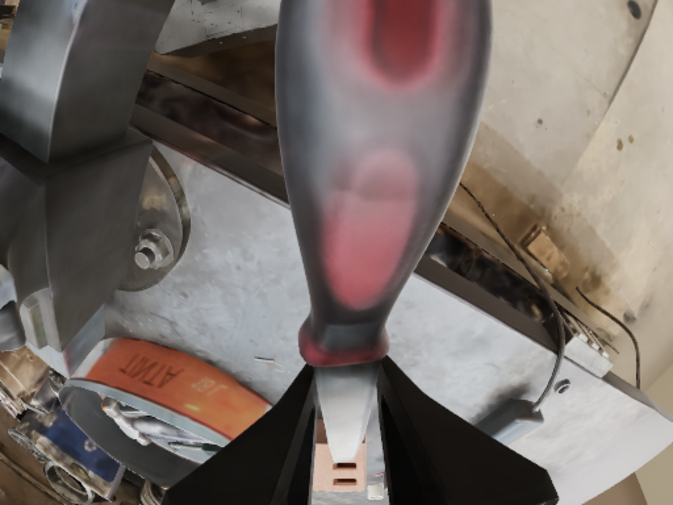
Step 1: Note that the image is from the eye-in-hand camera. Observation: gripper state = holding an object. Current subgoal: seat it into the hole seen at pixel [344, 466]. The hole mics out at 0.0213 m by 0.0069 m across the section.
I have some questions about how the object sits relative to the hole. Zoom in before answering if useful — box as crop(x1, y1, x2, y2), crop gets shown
crop(260, 365, 400, 505)
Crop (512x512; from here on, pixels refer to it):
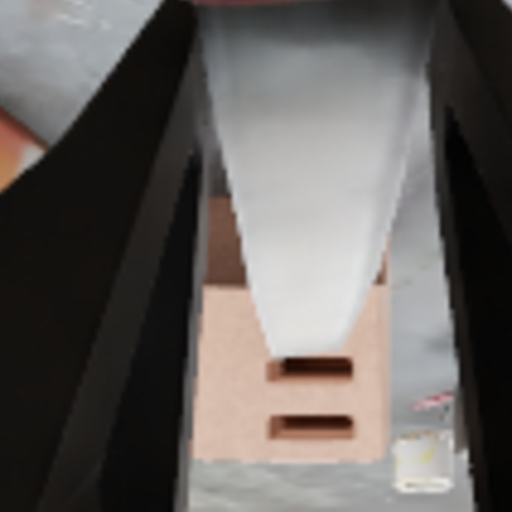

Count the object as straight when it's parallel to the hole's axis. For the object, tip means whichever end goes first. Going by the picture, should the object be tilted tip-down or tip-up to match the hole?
tip-up

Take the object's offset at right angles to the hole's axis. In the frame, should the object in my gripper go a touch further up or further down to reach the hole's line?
down

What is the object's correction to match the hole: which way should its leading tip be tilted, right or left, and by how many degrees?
Right, 7 degrees

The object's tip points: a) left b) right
a

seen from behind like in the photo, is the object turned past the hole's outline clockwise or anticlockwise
anticlockwise

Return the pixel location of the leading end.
(306, 347)

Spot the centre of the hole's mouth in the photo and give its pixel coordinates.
(310, 370)

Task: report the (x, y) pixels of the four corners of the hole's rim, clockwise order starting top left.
(267, 358), (353, 357), (354, 383), (267, 384)

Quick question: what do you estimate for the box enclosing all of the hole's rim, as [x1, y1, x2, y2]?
[267, 357, 354, 384]

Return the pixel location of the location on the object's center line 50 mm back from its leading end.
(309, 305)

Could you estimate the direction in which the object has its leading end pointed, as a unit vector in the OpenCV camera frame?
[0.01, 0.75, 0.66]

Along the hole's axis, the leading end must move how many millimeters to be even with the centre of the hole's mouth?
Hard to tell when looking along the axis: about 0 to 21 mm. A side view would settle it.

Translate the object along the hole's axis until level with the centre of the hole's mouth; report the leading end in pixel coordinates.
(313, 344)

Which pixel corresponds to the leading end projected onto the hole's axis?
(303, 375)
